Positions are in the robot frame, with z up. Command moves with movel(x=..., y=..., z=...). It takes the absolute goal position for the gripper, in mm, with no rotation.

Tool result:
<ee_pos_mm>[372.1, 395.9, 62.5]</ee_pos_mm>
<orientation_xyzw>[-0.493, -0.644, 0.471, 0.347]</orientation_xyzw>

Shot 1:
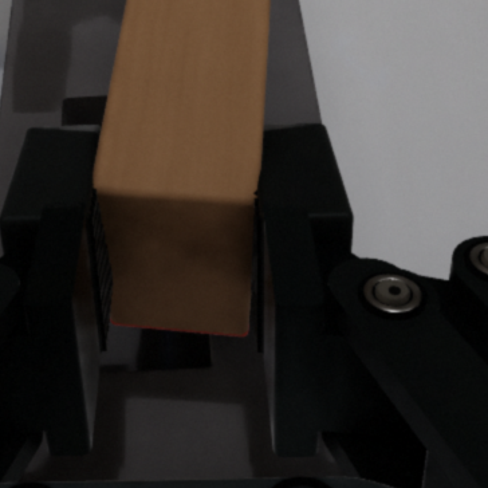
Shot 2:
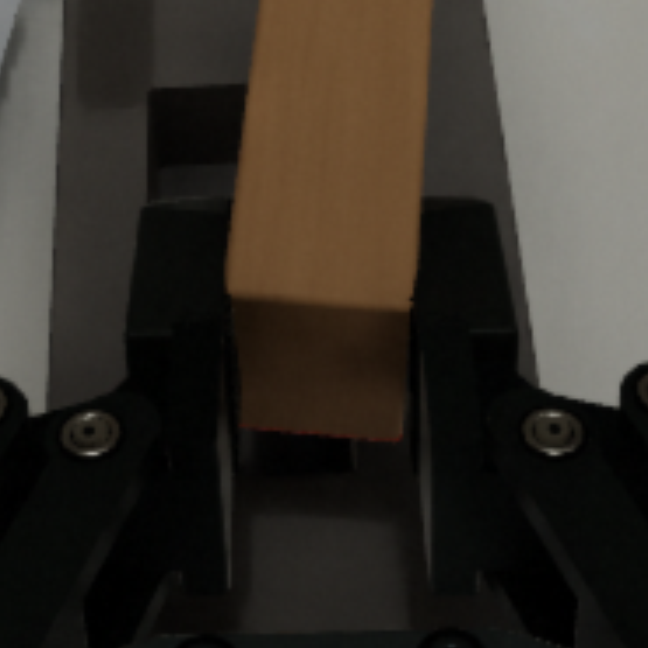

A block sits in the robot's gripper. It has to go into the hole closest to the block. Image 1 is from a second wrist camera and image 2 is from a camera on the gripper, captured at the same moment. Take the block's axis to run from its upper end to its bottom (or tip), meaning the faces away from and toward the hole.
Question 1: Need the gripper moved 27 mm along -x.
movel(x=345.1, y=395.9, z=62.5)
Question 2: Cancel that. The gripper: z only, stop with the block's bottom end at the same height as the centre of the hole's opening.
movel(x=372.1, y=395.9, z=49.2)
